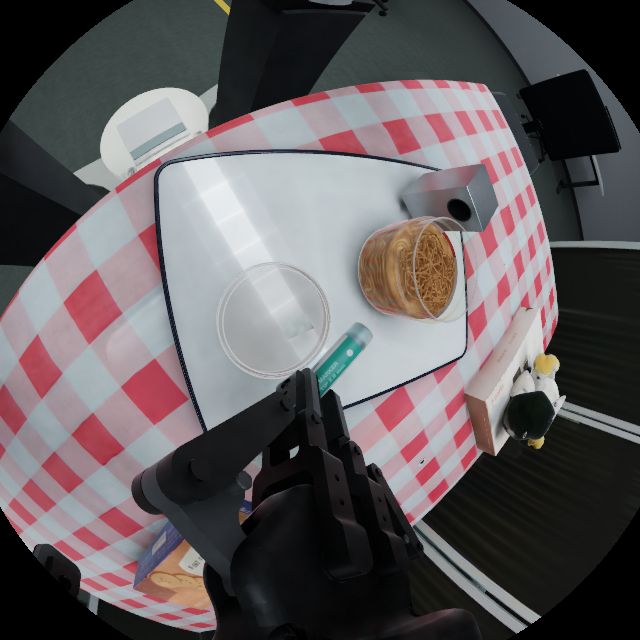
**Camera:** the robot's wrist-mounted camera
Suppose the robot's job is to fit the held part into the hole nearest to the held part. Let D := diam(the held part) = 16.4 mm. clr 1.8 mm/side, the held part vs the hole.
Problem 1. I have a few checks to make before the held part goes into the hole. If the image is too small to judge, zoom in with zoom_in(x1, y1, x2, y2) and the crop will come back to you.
zoom_in(280, 160, 540, 420)
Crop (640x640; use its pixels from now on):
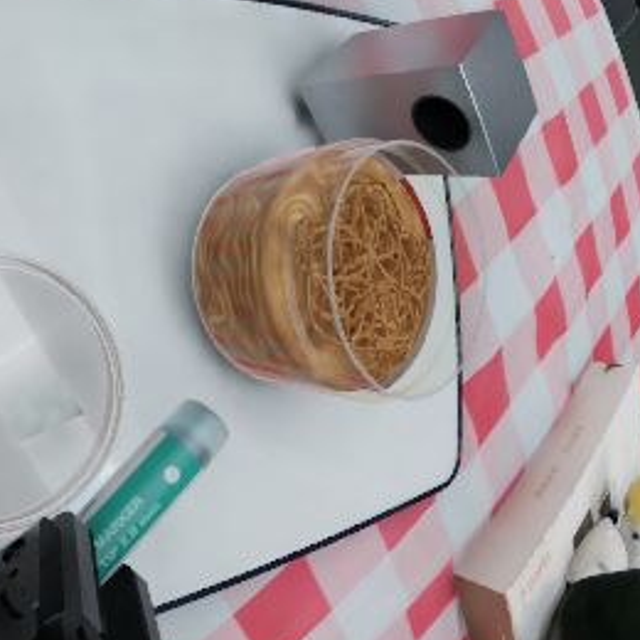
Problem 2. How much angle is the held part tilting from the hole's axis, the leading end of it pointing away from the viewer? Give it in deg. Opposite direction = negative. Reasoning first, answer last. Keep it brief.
If it were straight, the held part would be seen about 75° from end-on
It's seen about 72° from end-on
Its tail end leans 75 - 72 = 3° toward the viewer, so its leading end points away from the viewer
Answer: +3
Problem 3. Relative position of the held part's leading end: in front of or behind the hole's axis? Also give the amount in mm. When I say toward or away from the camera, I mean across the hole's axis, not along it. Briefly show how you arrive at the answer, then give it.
Leading end at (208, 417), hole at (440, 123)
Gap along the axis ≈ 126.7 mm
Pushed straight in, it lands at (431, 136)
Its miss has a component of 15.3 px away from the viewer
Scale that way ≈ 2.08 px/mm
Offset = 15.3 / 2.08 = 7.4 mm
Answer: 7.4 mm behind
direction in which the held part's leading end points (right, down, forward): [0.67, -0.71, 0.22]
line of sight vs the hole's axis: 41 degrees
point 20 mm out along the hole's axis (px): (417, 156)
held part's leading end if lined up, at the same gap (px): (213, 411)
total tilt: 3 degrees
